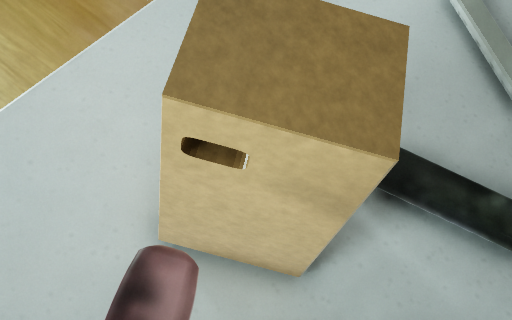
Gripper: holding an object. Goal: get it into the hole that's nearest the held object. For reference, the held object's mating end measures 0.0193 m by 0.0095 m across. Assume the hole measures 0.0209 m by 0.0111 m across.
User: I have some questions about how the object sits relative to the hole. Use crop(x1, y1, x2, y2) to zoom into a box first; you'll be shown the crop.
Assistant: crop(70, 10, 380, 320)
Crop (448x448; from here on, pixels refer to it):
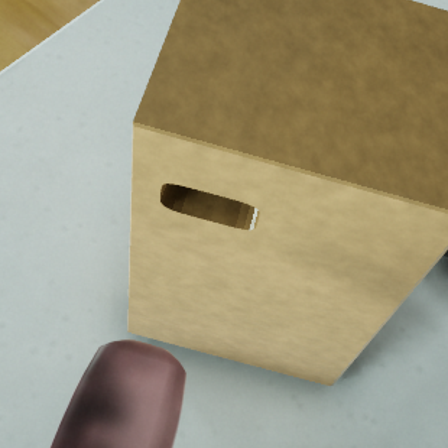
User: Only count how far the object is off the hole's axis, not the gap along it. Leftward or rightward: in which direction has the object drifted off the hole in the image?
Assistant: Leftward
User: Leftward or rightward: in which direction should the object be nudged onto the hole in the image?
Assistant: Rightward
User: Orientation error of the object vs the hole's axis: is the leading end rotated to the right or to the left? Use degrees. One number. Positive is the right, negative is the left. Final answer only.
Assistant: 0.2
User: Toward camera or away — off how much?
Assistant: 5.1 mm toward the camera.
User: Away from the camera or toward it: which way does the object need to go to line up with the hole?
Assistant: away
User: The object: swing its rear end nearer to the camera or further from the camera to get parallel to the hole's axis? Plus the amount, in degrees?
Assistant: further, 0.4°
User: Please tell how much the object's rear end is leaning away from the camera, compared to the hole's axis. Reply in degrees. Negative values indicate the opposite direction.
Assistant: -0.4
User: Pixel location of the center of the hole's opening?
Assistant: (209, 207)
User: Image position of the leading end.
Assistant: (146, 348)
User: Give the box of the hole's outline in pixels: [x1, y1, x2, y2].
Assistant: [160, 183, 259, 229]
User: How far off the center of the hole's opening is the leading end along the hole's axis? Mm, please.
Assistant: 34.2 mm
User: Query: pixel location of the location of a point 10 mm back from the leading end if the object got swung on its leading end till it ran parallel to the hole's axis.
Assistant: (129, 403)
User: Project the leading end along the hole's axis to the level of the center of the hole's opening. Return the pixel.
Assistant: (196, 189)
